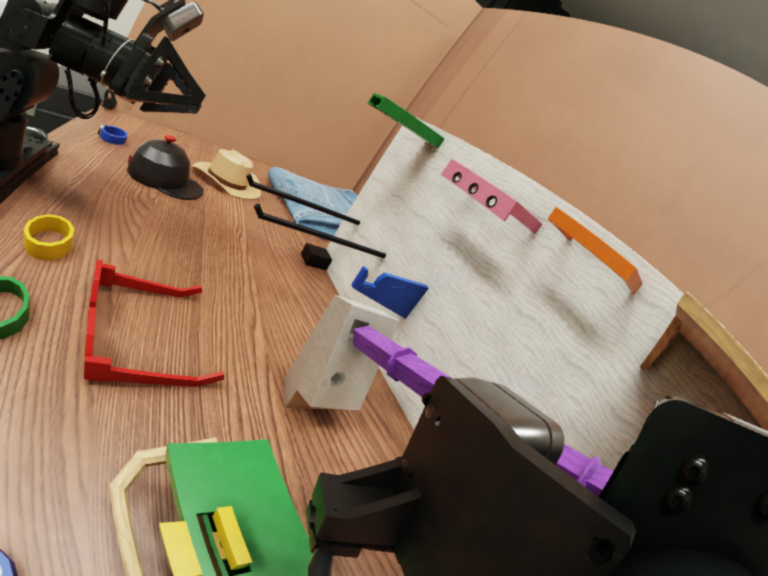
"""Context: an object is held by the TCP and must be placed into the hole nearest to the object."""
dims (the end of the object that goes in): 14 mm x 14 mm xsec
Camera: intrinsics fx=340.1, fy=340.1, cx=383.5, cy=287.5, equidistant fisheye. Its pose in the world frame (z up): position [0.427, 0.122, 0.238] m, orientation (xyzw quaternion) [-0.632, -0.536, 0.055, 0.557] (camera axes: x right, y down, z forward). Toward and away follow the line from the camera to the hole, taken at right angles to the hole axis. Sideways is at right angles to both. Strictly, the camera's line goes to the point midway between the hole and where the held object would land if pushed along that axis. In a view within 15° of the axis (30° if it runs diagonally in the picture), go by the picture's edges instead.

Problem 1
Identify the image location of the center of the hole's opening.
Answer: (358, 330)

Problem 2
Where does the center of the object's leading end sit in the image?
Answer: (361, 335)

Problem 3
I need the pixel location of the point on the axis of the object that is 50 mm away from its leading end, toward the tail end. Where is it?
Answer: (397, 361)

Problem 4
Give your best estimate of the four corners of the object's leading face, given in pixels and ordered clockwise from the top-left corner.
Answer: (353, 328), (368, 325), (368, 341), (353, 345)

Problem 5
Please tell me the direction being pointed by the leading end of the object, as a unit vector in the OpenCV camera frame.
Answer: [-0.55, -0.24, 0.80]

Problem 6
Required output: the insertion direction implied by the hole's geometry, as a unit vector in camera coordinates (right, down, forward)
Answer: [-0.59, -0.27, 0.76]

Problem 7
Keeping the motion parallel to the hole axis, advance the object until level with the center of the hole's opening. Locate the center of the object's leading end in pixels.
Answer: (358, 333)

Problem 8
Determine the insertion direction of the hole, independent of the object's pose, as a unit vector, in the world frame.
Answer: [-0.92, 0.00, -0.39]

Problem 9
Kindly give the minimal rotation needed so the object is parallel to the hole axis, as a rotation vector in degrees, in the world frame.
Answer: [-2, 1, 4]

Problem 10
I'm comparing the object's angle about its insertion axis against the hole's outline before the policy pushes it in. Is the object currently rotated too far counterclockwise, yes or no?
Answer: Yes.

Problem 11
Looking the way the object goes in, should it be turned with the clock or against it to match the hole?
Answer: With it

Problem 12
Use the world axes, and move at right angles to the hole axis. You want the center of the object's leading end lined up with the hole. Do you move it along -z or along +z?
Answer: +z

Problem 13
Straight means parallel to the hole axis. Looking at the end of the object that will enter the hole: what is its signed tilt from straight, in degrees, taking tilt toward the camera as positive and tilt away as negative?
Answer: -4°

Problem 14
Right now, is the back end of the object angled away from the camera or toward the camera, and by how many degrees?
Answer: Toward the camera, 4 degrees

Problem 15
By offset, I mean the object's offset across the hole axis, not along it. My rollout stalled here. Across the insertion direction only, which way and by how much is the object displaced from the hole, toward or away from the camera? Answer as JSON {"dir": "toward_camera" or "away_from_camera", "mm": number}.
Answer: {"dir": "away_from_camera", "mm": 2.3}

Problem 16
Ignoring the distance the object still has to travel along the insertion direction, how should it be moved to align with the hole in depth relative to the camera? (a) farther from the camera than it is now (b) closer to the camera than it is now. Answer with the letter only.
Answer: b

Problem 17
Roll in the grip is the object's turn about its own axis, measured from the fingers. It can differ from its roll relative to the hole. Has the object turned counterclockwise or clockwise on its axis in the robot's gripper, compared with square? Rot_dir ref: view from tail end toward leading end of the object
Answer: counterclockwise

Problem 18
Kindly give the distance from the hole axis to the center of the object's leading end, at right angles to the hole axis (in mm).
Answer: 3.4 mm
